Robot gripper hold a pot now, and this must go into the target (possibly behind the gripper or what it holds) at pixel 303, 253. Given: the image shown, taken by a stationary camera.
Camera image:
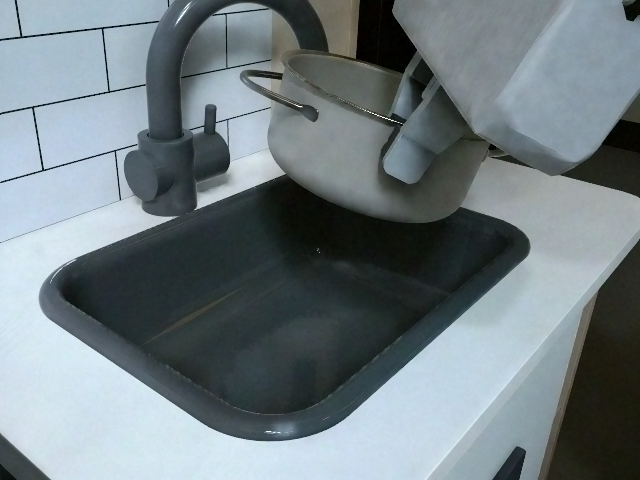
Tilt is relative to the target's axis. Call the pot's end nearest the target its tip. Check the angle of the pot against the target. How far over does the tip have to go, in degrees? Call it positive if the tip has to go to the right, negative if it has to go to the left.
+15.3°

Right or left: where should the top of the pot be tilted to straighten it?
left

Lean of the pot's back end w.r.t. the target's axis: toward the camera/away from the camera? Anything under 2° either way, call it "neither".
neither

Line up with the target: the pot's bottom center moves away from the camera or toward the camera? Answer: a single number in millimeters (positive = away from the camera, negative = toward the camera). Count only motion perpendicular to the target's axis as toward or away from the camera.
-19.8

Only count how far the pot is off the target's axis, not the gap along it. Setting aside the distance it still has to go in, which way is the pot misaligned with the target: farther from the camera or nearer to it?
Farther

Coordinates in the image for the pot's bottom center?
(359, 181)

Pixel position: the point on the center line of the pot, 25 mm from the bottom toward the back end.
(374, 140)

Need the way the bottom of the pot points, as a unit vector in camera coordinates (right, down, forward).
[-0.30, 0.85, 0.43]

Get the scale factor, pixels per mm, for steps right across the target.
1.8

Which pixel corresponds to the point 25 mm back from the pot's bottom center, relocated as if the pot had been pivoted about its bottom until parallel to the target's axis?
(362, 138)

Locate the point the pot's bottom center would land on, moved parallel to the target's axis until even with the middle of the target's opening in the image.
(355, 239)
